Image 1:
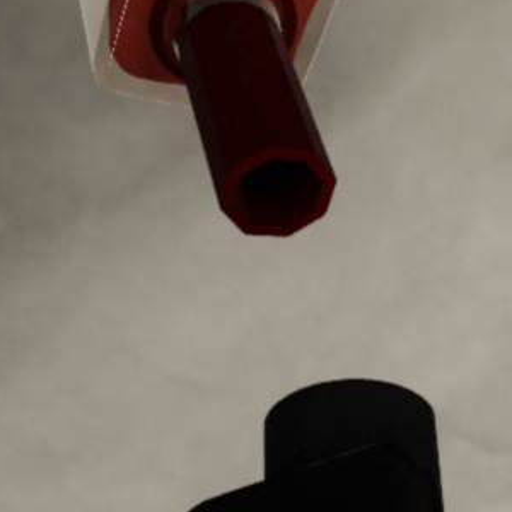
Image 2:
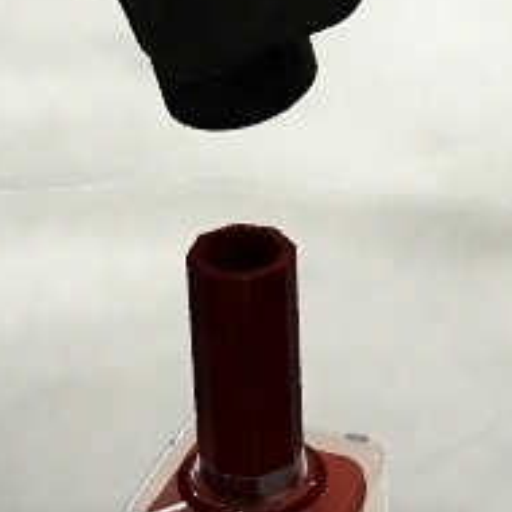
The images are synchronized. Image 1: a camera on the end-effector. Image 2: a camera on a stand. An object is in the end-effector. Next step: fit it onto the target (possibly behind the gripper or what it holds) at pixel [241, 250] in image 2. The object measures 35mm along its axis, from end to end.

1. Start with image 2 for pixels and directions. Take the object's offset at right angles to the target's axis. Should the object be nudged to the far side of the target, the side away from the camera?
Yes

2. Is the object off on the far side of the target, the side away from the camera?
No

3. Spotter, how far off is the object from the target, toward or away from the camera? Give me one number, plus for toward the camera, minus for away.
+8.2 mm

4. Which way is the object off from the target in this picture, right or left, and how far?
Right, 1.0 mm

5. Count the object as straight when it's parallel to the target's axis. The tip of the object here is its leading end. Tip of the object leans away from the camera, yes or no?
Yes

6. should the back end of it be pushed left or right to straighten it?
right
